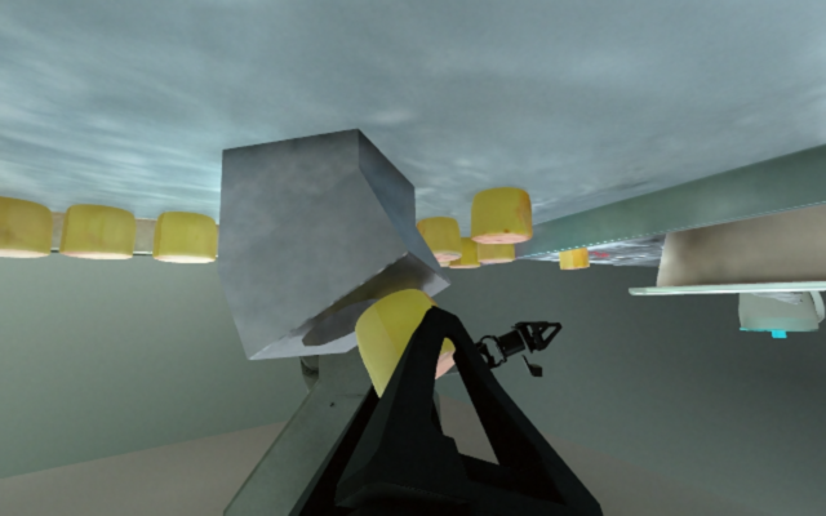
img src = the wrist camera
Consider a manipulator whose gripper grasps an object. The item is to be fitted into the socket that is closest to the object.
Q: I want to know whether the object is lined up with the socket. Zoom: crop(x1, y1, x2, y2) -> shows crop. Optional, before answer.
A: crop(250, 130, 510, 390)
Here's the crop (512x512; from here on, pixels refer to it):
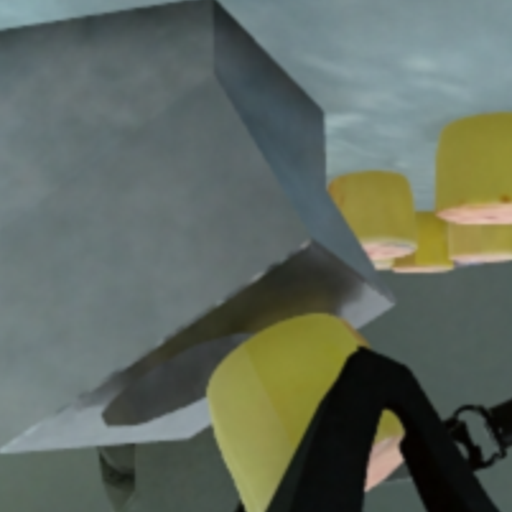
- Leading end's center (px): (275, 354)
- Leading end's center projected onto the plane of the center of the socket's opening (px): (267, 338)
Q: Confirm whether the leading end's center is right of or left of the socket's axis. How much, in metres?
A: Right, 0.020 m
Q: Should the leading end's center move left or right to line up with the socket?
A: Left
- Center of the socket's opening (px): (186, 381)
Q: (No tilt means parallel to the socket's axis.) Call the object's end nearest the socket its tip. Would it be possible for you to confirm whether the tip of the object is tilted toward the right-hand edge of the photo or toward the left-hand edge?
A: It is tilted toward the right-hand edge.
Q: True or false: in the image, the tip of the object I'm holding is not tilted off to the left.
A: True
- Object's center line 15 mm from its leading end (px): (304, 412)
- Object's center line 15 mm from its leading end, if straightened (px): (307, 413)
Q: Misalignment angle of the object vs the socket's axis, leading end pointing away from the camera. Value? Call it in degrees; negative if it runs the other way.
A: 8
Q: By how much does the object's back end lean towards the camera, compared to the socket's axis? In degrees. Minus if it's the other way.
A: 8
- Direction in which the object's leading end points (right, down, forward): [-0.45, -0.76, 0.48]
